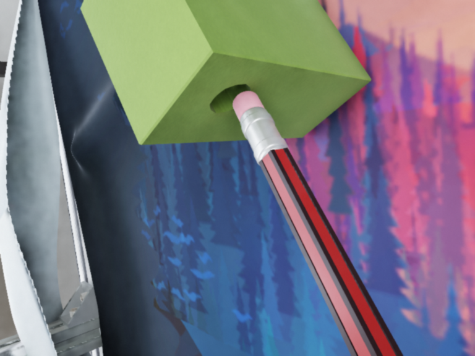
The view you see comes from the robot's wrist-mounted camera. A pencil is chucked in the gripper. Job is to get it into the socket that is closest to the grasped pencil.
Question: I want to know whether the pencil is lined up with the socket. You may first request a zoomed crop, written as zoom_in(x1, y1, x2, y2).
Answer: zoom_in(200, 50, 340, 190)
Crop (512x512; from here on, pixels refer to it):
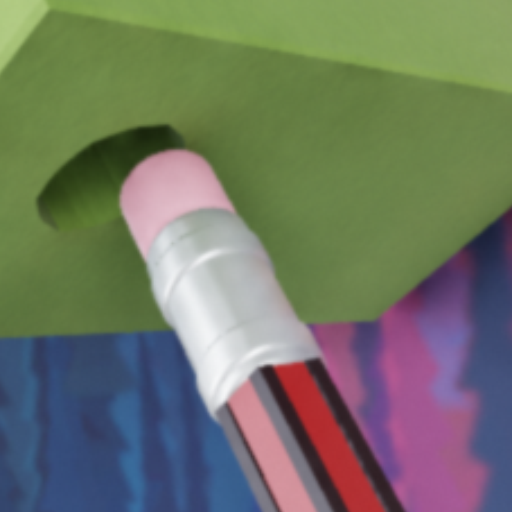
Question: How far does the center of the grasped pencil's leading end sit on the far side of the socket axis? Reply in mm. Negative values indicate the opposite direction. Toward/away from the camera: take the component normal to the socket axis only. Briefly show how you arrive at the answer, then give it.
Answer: Leading end at (163, 184), socket at (112, 179)
Gap along the axis ≈ 1.0 mm
Pushed straight in, it lands at (157, 173)
Its miss has a component of 17.1 px to the far side
Scale that way ≈ 6.41 px/mm
Offset = 17.1 / 6.41 = 2.7 mm
=> 2.7
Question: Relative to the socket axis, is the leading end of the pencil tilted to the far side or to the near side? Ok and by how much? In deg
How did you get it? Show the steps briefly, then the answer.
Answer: If it were straight, the pencil would be seen about 64° from end-on
It's seen about 44° from end-on
Its tail end leans 64 - 44 = 20° to the near side, so its leading end points to the far side
=> Far side, 20°
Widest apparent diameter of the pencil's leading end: 99 px
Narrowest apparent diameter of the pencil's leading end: 71 px
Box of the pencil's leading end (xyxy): [116, 143, 209, 223]
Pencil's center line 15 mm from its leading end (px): (236, 326)
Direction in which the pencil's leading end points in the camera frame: [-0.31, -0.74, 0.59]
